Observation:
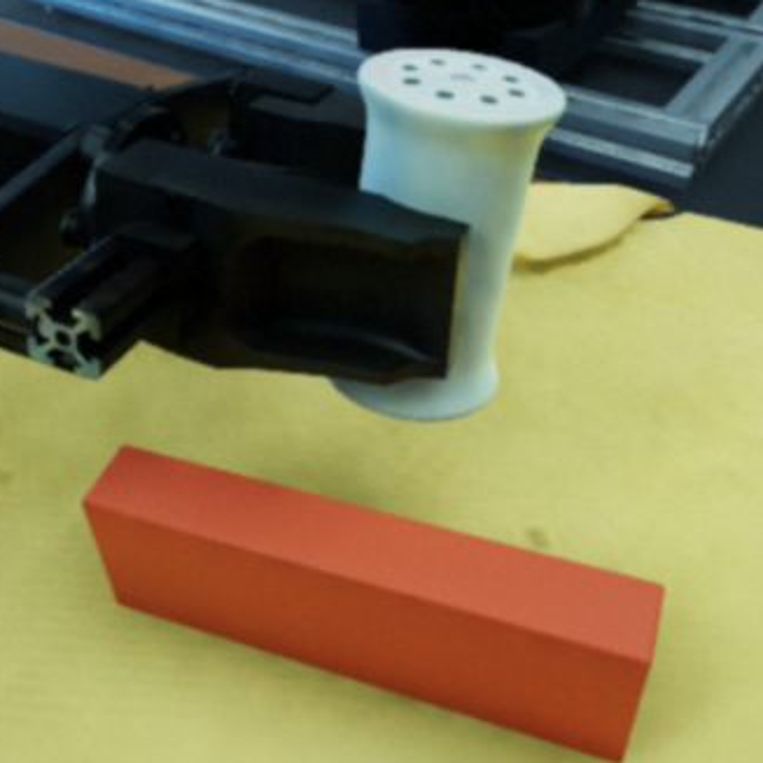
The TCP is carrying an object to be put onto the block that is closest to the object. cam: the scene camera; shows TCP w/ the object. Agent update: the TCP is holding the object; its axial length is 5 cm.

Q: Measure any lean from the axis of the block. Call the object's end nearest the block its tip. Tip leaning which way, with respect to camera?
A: Toward the camera.
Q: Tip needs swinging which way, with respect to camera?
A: Away from the camera.
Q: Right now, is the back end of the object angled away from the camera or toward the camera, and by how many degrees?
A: Away from the camera, 8 degrees
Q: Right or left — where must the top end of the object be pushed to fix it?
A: It must be pushed to the left.
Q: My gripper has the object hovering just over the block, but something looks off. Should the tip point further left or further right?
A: Further right.
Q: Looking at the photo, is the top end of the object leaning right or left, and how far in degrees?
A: Right, 9°
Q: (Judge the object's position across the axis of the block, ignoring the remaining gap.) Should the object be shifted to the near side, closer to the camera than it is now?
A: Yes
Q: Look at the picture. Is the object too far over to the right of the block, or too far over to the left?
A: right
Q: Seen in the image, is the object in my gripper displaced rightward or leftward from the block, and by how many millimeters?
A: Rightward, 9.5 mm
